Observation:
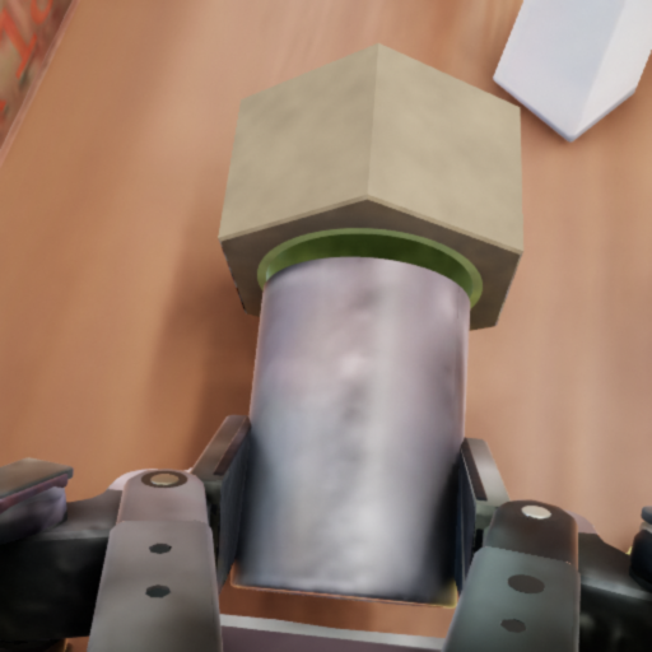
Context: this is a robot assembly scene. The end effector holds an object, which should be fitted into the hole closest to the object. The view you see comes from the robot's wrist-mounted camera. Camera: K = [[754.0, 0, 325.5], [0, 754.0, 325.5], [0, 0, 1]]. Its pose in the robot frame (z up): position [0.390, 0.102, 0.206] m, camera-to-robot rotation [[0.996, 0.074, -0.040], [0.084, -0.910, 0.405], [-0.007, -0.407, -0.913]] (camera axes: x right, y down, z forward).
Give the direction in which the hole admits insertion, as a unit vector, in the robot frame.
[0.00, 1.00, 0.00]
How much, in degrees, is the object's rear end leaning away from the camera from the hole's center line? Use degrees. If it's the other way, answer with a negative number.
3
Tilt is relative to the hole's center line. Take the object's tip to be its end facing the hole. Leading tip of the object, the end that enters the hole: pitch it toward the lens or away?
Away
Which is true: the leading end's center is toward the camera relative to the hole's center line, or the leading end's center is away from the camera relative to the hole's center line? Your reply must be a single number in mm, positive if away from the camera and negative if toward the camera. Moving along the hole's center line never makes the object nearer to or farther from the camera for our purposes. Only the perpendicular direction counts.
-3.4
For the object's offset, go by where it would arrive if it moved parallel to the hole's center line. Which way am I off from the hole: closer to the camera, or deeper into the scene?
Closer to the camera.
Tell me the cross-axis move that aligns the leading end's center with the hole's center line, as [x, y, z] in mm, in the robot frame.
[0.4, 0.0, -3.4]
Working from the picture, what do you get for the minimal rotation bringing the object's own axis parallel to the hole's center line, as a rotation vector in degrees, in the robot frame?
[-3, 0, 1]
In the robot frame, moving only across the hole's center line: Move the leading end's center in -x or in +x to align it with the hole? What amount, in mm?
0.4 mm +x
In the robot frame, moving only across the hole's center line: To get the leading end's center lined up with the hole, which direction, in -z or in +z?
-z
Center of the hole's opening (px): (368, 287)
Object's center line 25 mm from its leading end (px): (356, 413)
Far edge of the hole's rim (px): (365, 328)
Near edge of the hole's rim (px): (372, 234)
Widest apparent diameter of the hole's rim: 206 px
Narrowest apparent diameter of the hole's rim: 95 px
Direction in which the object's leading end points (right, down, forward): [0.09, -0.93, 0.35]
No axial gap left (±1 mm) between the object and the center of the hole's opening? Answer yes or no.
No
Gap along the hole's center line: 5.3 mm
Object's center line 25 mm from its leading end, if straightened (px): (358, 411)
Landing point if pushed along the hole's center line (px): (367, 280)
